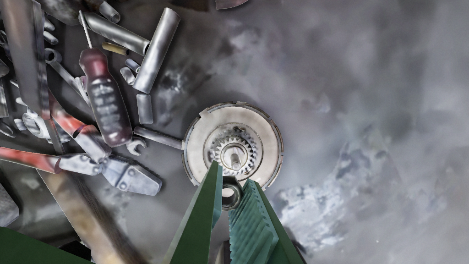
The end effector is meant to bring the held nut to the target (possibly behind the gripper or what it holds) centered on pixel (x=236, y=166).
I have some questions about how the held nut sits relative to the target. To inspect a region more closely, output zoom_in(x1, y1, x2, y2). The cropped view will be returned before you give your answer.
zoom_in(160, 120, 260, 220)
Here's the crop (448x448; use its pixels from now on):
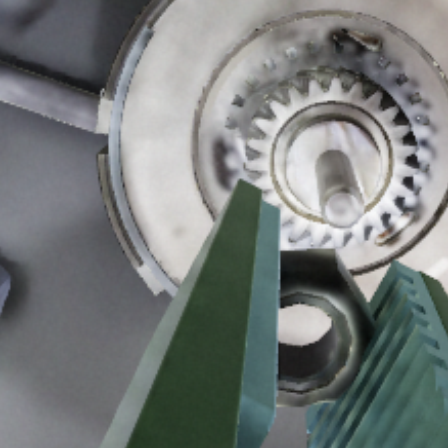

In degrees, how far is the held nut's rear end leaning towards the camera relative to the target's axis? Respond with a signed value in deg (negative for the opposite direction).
-1

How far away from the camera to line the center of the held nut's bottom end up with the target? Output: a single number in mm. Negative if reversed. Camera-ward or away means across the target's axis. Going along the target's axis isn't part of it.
4

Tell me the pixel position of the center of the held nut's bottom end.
(298, 312)

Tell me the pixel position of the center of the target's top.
(342, 209)

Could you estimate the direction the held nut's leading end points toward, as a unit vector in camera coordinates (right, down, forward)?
[-0.07, -0.11, 0.99]

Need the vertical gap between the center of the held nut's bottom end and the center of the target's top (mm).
53

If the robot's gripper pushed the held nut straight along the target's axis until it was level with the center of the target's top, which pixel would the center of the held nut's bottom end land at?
(296, 196)
